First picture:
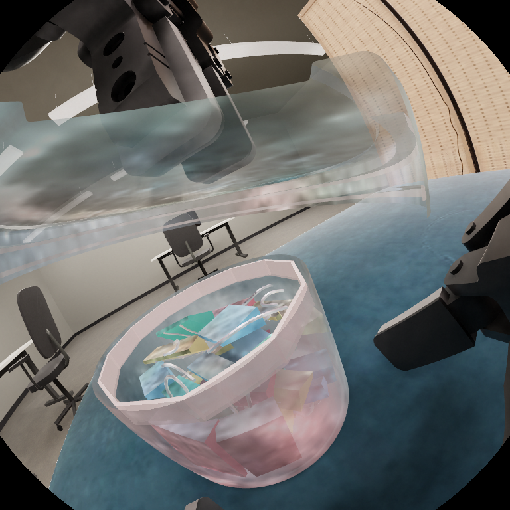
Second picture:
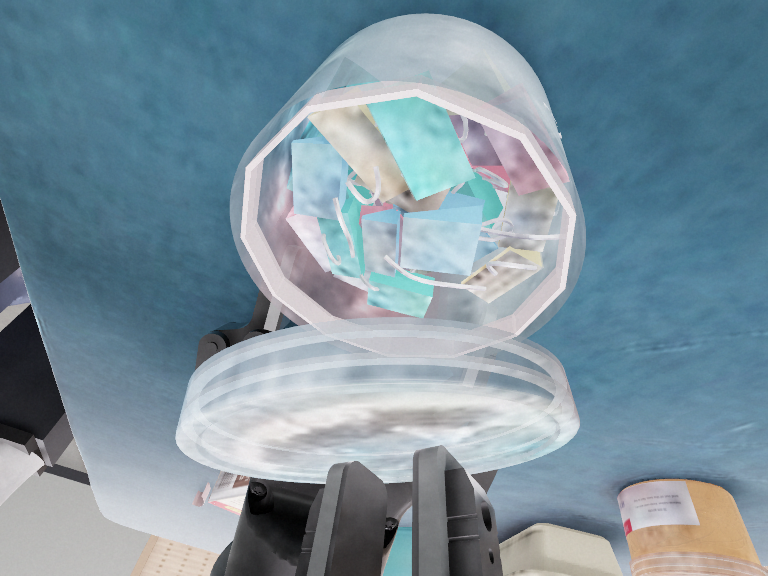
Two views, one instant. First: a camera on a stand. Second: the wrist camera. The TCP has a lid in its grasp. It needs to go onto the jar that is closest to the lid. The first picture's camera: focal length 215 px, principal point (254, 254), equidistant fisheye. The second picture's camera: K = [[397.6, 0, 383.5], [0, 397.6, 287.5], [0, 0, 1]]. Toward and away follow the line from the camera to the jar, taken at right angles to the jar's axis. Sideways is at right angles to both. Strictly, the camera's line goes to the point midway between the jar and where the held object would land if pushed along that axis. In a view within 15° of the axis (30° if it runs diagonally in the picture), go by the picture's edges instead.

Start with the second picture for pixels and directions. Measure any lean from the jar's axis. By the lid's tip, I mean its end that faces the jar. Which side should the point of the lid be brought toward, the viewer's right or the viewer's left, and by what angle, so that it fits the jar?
The viewer's right, 13°
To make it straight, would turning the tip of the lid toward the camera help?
No
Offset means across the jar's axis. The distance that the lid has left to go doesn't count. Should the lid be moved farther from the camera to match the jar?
No
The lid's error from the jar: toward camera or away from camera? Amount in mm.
Away from camera, 29.9 mm.
